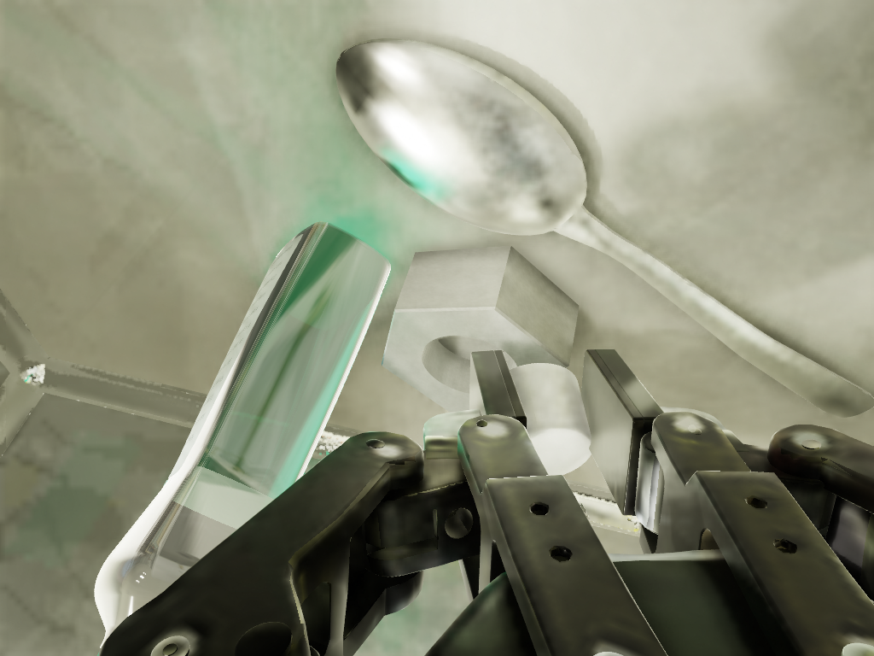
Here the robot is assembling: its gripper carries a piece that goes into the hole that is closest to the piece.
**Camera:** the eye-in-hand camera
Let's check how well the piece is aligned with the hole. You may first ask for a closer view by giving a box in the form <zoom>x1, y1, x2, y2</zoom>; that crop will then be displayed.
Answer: <zoom>330, 170, 780, 620</zoom>
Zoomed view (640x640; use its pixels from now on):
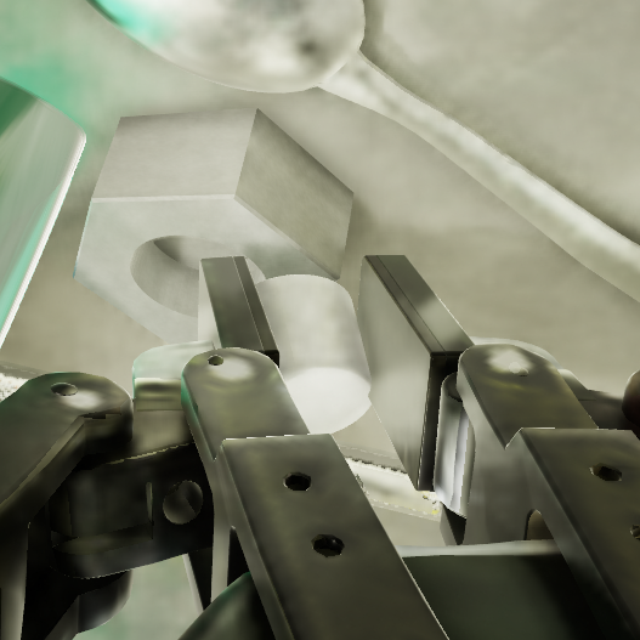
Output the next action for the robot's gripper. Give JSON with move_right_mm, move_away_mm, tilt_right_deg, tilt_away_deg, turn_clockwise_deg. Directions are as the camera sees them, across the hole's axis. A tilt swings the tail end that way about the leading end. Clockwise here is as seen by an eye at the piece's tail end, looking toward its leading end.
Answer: {"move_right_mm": -16.5, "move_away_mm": 4.7, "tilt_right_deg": -19, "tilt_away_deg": 6, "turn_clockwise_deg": 0}
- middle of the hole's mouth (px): (198, 279)
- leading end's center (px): (285, 316)
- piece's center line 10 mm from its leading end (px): (296, 364)
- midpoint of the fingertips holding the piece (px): (296, 319)
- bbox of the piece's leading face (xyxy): [218, 273, 352, 355]
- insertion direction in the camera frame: [0.24, -0.77, 0.59]
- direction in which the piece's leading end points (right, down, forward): [-0.09, -0.74, 0.66]
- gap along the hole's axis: 6.4 mm
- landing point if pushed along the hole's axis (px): (291, 286)
